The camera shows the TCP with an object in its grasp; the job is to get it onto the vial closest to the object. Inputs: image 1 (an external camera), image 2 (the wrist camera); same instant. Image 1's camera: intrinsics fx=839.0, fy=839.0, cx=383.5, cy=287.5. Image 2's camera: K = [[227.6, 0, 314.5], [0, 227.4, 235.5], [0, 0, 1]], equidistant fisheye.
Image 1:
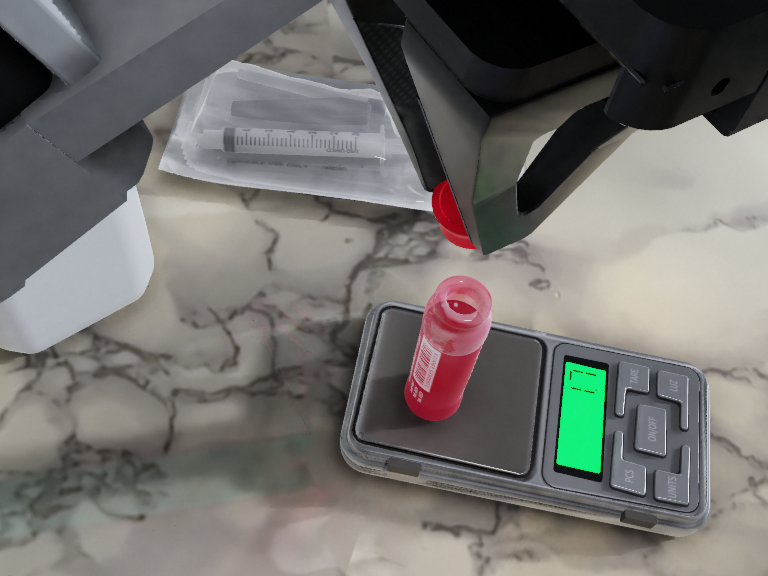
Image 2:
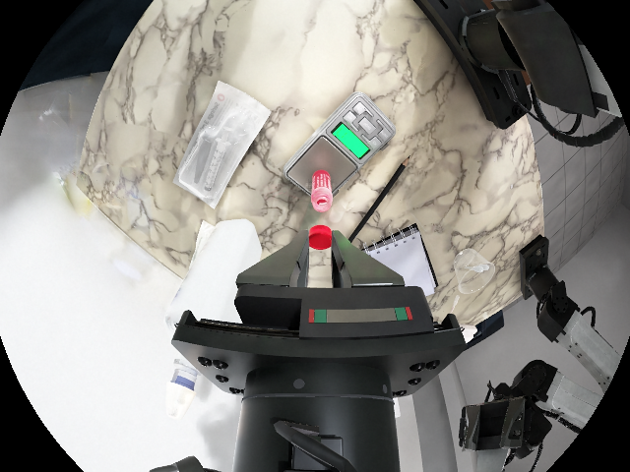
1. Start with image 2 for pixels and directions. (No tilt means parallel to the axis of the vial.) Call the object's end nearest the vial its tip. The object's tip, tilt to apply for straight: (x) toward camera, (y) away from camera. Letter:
y
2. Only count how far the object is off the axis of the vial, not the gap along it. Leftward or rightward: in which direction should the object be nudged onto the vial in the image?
Rightward
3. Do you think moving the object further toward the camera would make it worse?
No
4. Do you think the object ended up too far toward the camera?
No
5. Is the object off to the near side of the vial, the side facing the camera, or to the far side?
far
